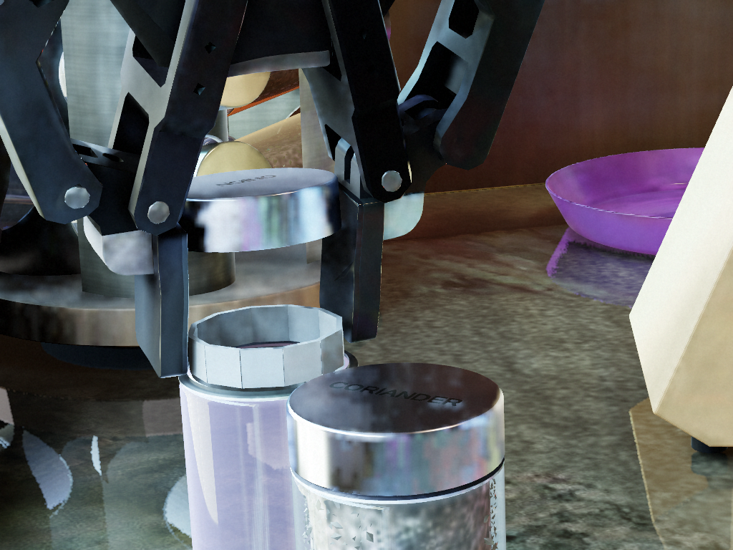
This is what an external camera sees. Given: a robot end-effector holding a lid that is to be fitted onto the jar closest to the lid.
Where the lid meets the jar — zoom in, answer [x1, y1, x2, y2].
[140, 110, 420, 390]
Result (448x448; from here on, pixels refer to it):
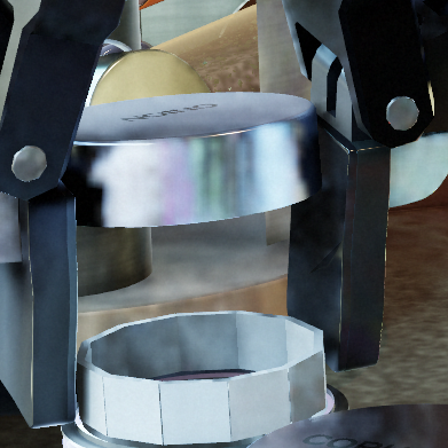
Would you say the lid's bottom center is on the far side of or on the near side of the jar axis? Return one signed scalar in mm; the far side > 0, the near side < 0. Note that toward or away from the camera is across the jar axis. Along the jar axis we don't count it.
9
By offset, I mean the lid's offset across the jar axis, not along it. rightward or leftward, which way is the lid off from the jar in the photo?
leftward
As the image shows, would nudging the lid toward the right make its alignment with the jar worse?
No
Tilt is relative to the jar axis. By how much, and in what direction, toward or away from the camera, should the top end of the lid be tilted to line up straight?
2.6° toward the camera
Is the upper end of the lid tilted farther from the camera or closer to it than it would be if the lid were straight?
farther
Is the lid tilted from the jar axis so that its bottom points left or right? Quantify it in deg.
1.5 deg right
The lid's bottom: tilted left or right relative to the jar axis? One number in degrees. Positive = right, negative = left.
1.5
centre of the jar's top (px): (201, 345)
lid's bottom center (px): (178, 197)
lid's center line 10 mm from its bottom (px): (172, 131)
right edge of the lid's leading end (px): (322, 184)
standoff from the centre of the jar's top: 21 mm
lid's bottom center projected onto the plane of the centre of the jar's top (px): (187, 329)
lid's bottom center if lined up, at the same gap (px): (192, 210)
